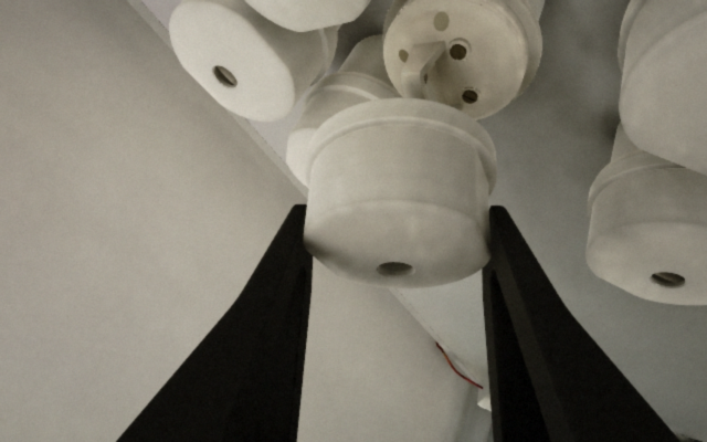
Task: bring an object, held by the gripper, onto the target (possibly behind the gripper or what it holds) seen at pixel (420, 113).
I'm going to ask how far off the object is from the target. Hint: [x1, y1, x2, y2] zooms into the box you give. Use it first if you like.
[280, 10, 540, 270]
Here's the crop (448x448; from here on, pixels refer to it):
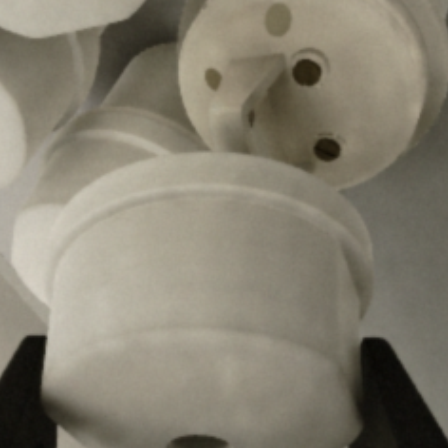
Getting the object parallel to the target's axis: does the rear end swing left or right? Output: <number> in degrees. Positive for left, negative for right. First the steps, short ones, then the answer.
Leading end at (205,268)
20 mm back along its center line: (201,378)
If it were straight, that would be at (158,369)
The difference has a component of 43.3 px right
At about 6.83 px/mm, that's 43.3 / 6.83 = 6.3 mm
Its rear end leans asin(6.3 / 20) = 18° that way, so its leading end points left
Final answer: 18
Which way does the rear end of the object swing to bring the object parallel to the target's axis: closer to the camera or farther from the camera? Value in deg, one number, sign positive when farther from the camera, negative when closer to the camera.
4
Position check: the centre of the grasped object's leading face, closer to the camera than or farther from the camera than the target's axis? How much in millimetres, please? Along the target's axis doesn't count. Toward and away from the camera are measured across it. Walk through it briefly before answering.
Leading end at (205,268), target at (241,179)
Gap along the axis ≈ 16.4 mm
Pushed straight on, it lands at (239,197)
Its miss has a component of 17.2 px farther from the camera
Scale that way ≈ 4.23 px/mm
Offset = 17.2 / 4.23 = 4.1 mm
Final answer: farther, 4.1 mm
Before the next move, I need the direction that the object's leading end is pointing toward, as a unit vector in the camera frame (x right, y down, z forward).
[0.08, -0.86, 0.50]
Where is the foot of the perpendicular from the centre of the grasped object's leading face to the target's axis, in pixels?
(207,251)
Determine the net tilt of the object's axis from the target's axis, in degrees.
19 degrees
